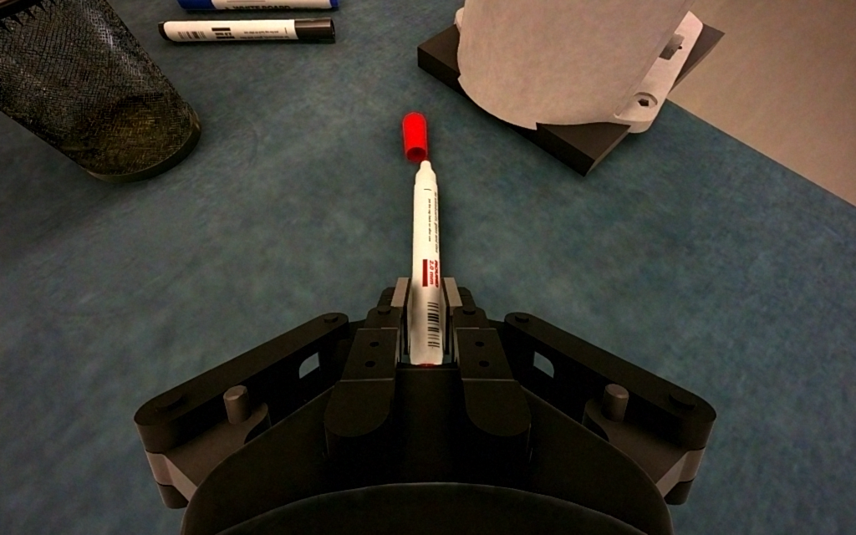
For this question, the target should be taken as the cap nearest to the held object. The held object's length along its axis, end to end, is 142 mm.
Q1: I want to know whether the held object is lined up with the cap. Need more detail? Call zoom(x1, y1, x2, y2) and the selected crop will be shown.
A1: zoom(380, 100, 480, 200)
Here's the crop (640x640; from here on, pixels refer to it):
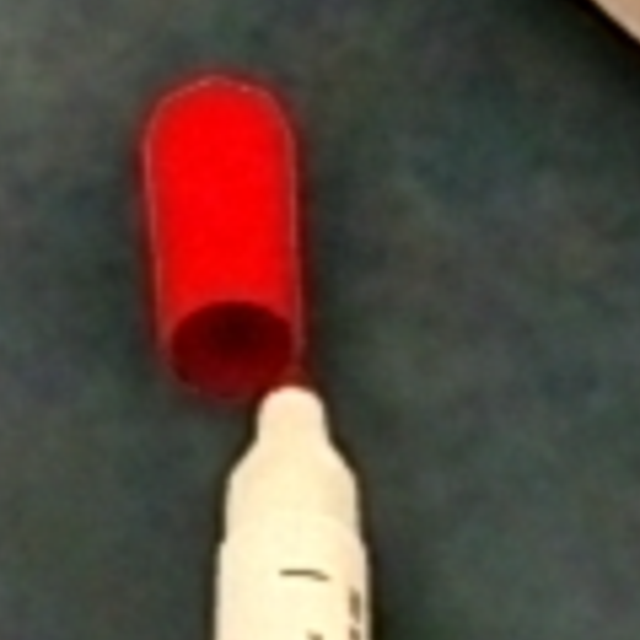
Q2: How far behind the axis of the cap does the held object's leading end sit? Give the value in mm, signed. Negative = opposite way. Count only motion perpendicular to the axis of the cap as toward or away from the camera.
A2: -7.6
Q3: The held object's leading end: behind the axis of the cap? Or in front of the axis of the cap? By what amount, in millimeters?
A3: 7.6 mm in front
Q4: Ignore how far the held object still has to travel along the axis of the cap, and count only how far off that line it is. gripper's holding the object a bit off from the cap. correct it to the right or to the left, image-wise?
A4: to the left
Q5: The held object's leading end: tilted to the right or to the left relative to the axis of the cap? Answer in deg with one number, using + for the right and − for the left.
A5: 3
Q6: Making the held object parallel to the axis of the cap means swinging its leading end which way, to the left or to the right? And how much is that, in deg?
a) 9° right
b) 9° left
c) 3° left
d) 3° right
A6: c
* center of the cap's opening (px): [232, 348]
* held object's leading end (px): [291, 371]
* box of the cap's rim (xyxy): [172, 302, 292, 392]
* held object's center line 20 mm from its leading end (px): [292, 515]
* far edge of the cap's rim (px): [236, 392]
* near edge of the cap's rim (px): [228, 302]
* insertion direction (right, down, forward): [-0.07, -0.91, 0.41]
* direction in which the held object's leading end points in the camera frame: [-0.01, -0.88, 0.47]
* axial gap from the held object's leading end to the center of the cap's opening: 11.2 mm
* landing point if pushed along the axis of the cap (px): [284, 291]
